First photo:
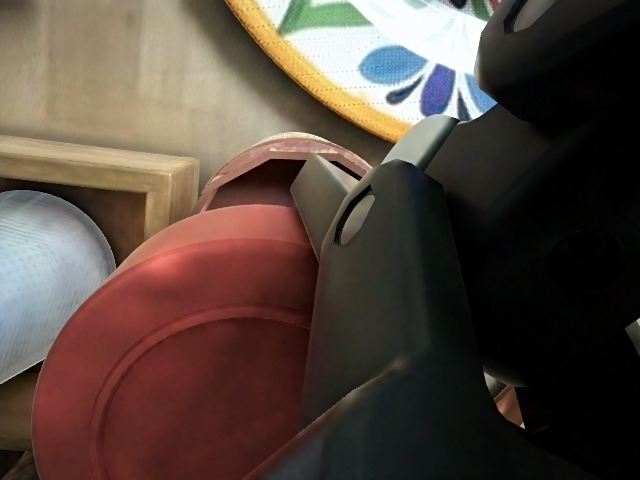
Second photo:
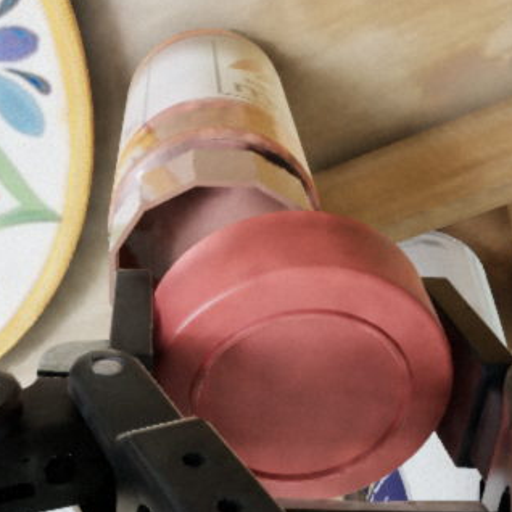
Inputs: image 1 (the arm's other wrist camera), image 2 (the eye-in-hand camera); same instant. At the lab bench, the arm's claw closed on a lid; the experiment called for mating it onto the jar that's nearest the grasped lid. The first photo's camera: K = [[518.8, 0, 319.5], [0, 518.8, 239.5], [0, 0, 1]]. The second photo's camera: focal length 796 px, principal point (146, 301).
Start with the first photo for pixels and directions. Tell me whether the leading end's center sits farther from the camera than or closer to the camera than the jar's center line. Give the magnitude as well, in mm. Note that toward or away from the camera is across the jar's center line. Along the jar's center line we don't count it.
Farther, 10.3 mm
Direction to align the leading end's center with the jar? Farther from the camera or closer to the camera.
Closer
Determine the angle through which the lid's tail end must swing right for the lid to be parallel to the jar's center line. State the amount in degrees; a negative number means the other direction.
1
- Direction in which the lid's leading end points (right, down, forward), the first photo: [-0.04, -0.25, 0.97]
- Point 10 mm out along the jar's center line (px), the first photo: (301, 295)
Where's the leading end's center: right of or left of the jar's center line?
Left
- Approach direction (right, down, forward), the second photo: [0.02, -0.54, 0.84]
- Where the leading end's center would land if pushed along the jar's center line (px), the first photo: (267, 326)
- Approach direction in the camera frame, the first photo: [-0.05, -0.24, 0.97]
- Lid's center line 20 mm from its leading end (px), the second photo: (301, 402)
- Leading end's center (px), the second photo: (284, 336)
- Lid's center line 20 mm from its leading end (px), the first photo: (252, 455)
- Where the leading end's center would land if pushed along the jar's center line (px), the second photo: (272, 283)
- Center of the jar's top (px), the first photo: (300, 277)
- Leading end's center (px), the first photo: (262, 375)
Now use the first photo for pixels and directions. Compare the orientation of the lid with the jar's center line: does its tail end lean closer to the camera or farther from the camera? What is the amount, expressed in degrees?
Farther, 1°
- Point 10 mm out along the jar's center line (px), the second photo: (221, 306)
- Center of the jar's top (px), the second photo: (218, 281)
